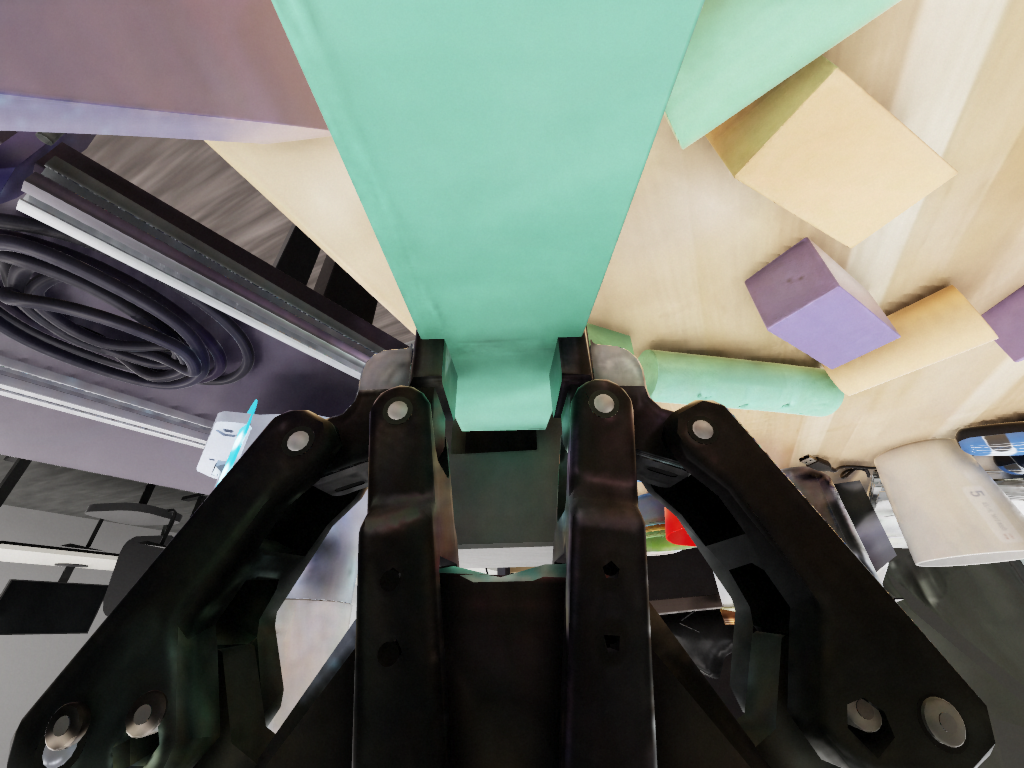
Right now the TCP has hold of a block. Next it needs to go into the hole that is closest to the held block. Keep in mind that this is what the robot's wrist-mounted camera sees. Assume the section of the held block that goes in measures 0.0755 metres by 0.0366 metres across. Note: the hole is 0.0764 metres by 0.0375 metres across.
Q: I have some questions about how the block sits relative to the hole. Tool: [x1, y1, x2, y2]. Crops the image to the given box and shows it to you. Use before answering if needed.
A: [100, 0, 720, 620]
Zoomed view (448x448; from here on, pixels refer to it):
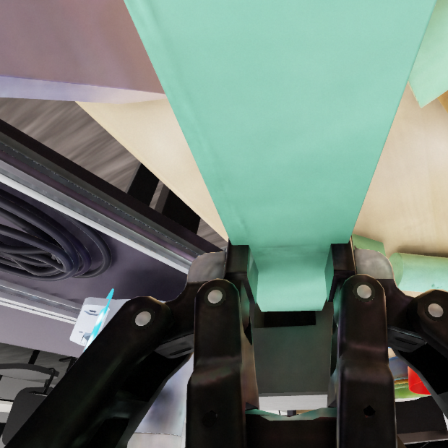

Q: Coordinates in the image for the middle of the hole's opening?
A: (285, 273)

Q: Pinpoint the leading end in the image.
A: (291, 254)

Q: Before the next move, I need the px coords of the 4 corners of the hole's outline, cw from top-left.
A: (260, 232), (311, 228), (315, 325), (253, 328)

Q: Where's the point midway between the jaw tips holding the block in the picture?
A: (289, 204)

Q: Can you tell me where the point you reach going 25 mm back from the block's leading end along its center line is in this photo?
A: (290, 235)

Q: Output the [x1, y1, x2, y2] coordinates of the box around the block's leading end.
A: [261, 205, 322, 311]

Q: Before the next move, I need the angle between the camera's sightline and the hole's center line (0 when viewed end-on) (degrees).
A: 35

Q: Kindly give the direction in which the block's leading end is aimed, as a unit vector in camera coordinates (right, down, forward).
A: [-0.01, 0.36, 0.93]

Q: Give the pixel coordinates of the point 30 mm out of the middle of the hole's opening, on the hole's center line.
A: (277, 244)

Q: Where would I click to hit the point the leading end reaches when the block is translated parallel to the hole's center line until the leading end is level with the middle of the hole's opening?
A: (293, 264)

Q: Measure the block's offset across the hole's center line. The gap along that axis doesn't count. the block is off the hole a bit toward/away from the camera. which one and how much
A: away, 6.1 mm

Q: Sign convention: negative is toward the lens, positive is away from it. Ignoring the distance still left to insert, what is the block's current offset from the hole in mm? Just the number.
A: 6.1

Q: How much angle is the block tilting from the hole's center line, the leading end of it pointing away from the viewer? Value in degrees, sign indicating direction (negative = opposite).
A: 13

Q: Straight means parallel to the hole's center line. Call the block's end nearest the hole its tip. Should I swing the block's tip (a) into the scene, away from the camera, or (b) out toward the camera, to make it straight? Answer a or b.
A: b

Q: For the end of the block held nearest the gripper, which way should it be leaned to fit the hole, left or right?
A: left

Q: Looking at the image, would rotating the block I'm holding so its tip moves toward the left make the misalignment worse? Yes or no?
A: Yes

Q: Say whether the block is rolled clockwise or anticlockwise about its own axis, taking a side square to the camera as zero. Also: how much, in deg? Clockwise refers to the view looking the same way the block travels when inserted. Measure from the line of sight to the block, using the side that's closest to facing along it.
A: 1° clockwise
